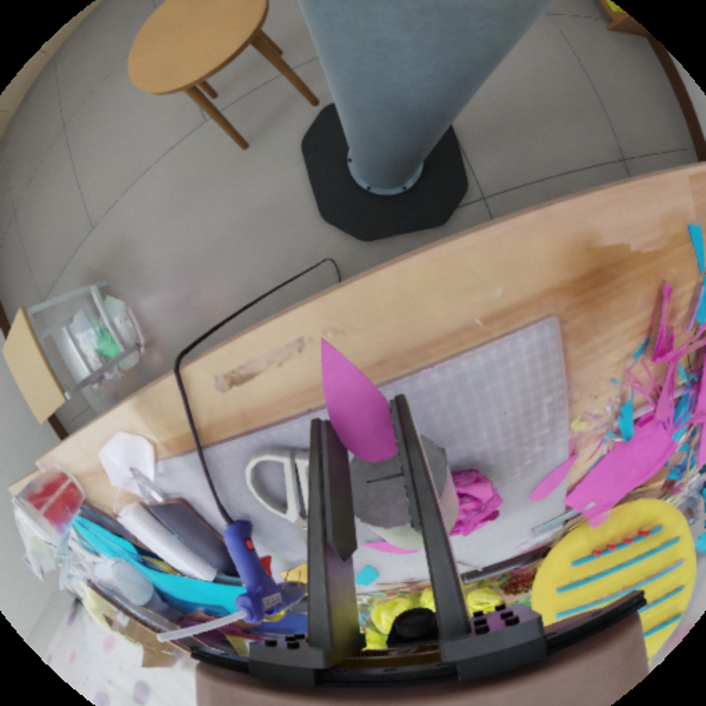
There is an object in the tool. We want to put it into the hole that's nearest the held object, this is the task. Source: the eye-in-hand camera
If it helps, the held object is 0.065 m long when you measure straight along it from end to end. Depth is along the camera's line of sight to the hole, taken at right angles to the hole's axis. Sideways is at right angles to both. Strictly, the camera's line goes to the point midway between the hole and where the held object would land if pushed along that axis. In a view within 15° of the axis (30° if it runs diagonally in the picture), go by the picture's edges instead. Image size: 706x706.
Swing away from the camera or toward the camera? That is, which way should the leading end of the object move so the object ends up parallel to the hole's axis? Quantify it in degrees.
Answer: Away, 11 degrees
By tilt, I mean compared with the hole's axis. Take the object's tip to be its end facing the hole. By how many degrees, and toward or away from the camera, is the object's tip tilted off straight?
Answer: 11 degrees, toward the camera.
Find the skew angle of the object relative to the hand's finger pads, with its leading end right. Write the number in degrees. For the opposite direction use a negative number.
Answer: 2
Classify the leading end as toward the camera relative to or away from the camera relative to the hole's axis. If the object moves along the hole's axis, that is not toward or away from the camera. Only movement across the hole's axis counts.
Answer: Away
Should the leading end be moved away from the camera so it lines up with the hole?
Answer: No
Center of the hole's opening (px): x=392, y=476
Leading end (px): x=383, y=459
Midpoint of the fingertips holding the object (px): x=365, y=423
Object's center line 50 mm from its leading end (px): x=338, y=372
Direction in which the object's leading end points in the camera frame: [0.38, 0.83, 0.40]
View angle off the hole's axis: 30 degrees
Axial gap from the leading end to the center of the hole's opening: 13.7 mm
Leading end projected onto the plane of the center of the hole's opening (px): x=391, y=472
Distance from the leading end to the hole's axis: 2.6 mm
